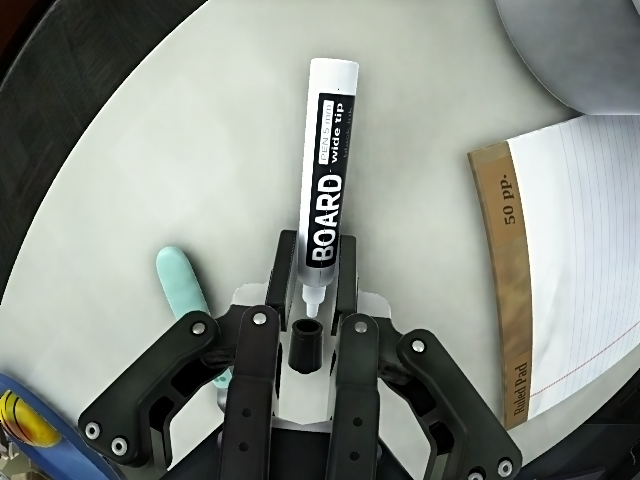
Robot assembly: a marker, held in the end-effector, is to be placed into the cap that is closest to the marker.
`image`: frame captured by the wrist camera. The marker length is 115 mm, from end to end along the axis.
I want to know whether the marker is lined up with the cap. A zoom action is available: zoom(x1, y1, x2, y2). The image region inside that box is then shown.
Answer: zoom(250, 250, 360, 360)
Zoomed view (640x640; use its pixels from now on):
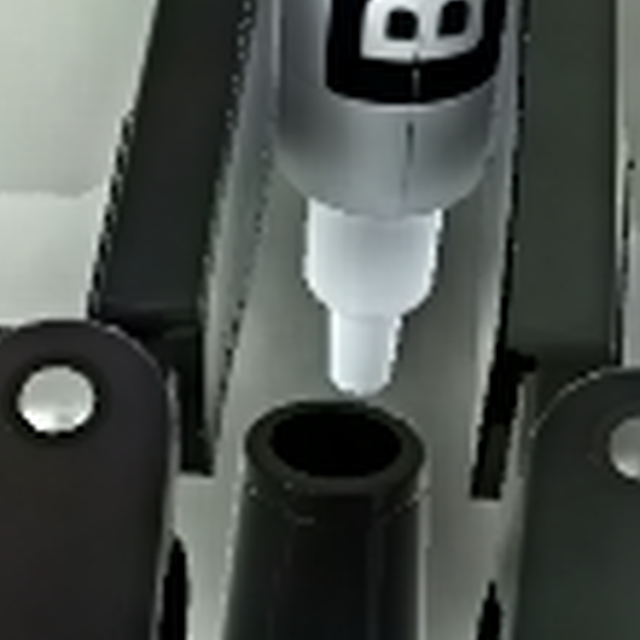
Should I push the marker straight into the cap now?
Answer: Not yet. Tilt the marker's back end 13.0° away from the viewer, pivoting on its leading end. Move the marker 0.59 cm toward the viewer. Then slide it straight in.
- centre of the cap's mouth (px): (335, 443)
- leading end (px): (359, 381)
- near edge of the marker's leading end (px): (357, 402)
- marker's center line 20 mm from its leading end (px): (375, 198)
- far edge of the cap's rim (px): (338, 410)
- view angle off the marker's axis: 46.9°
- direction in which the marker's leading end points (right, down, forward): [-0.08, 0.87, 0.48]
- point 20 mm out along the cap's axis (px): (350, 230)
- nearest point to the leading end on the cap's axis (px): (337, 414)
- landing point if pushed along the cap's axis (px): (357, 409)
